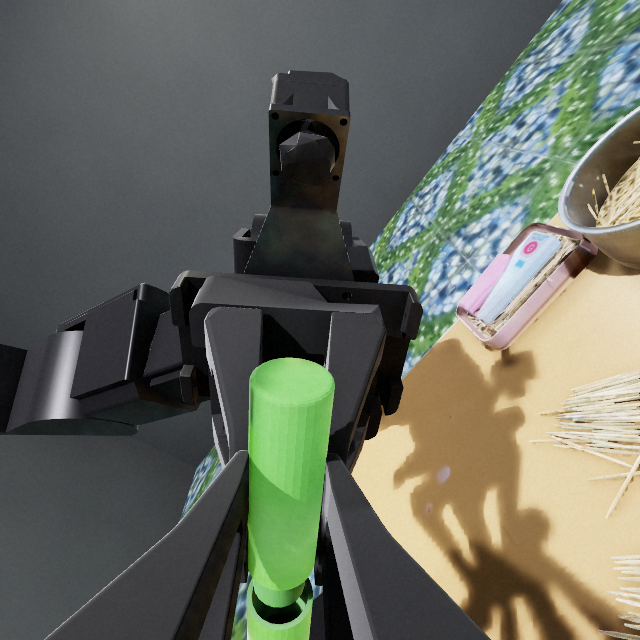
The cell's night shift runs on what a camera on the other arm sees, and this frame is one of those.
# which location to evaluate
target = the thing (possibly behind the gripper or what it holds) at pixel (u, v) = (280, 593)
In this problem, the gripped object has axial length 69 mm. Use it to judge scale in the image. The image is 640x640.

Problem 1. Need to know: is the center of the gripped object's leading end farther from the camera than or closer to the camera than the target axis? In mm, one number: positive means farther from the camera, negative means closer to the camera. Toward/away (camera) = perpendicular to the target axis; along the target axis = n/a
1.8
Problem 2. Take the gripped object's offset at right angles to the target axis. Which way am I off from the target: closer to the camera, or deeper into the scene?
Deeper into the scene.
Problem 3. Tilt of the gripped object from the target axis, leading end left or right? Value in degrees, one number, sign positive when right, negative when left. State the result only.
-1
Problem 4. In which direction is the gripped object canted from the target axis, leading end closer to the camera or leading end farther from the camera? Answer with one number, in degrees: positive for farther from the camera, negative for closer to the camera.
-1
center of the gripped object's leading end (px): (279, 581)
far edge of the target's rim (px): (281, 566)
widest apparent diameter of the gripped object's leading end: 51 px
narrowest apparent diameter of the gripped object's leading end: 49 px
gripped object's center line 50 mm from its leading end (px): (288, 443)
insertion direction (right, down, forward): [-0.07, 0.91, 0.42]
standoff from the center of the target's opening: 2.8 mm
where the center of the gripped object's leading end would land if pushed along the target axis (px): (279, 587)
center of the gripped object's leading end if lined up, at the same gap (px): (280, 587)
